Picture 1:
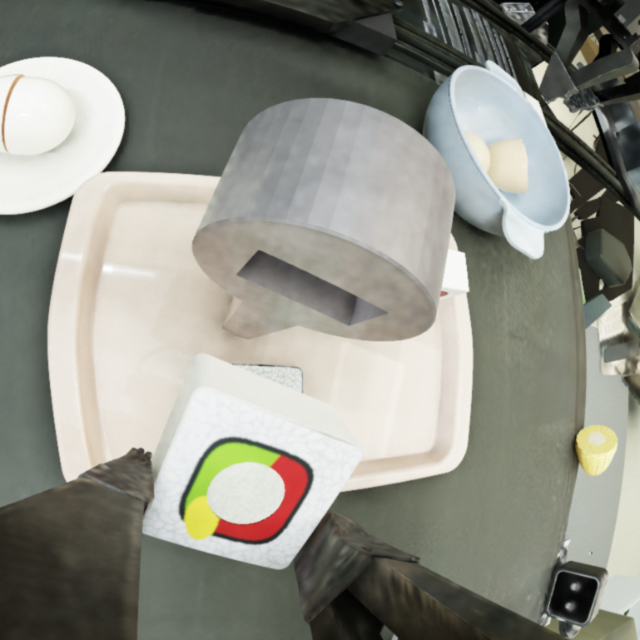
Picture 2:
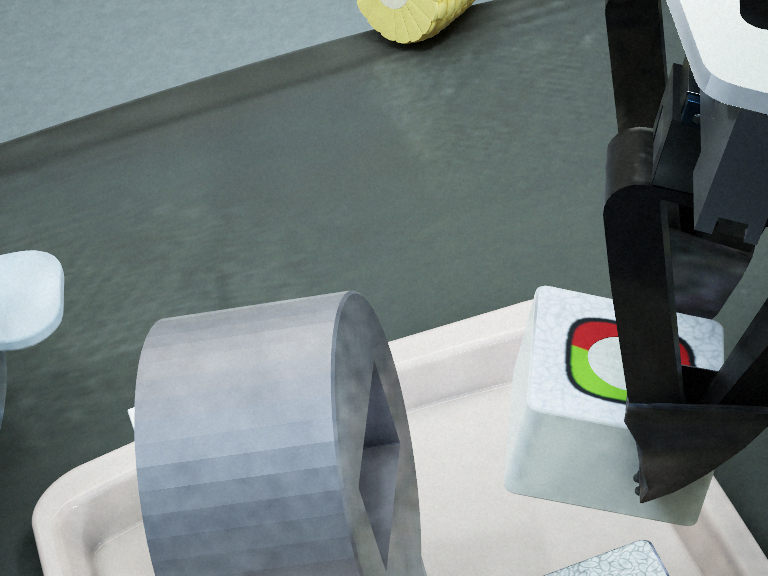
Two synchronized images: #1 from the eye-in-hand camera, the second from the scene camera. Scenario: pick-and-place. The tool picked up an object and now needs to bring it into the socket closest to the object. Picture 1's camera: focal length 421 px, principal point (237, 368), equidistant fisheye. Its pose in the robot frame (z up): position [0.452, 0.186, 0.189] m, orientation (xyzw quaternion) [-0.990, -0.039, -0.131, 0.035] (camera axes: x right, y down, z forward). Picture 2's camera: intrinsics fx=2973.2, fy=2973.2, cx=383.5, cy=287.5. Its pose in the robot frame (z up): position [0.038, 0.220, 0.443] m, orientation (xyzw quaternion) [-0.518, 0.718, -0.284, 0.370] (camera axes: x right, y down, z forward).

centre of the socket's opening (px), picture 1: (310, 292)
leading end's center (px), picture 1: (279, 397)
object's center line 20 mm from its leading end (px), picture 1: (240, 472)
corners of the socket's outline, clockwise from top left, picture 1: (258, 249), (389, 313), (348, 325), (235, 274)
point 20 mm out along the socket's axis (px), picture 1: (287, 360)
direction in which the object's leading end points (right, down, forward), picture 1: [0.41, -0.87, -0.26]
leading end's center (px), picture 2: (519, 386)
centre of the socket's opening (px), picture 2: (380, 464)
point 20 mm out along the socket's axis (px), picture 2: (479, 450)
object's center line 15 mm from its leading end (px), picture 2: (597, 401)
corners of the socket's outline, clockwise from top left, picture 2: (373, 359), (400, 443), (386, 573), (358, 487)
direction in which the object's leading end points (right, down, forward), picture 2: [-0.98, -0.19, -0.05]
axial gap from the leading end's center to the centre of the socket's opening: 32.1 mm
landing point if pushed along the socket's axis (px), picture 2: (354, 409)
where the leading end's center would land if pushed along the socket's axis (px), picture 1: (322, 263)
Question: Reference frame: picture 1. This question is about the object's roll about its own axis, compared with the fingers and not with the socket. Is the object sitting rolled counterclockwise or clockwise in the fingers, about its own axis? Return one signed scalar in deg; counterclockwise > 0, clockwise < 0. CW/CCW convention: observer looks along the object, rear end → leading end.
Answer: 1
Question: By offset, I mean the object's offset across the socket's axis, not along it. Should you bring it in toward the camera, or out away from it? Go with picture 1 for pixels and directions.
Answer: Out away from it
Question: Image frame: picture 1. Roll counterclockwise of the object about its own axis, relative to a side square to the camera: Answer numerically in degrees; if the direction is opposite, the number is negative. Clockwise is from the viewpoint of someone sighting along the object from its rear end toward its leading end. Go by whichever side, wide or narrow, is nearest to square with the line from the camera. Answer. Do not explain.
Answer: -20
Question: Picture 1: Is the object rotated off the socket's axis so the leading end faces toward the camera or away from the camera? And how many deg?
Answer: 23° toward
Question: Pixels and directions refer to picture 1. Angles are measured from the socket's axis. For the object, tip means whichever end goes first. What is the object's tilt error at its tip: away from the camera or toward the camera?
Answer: The tip is off by 23° toward the camera.
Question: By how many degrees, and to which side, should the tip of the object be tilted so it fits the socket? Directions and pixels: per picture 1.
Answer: 8° to the left
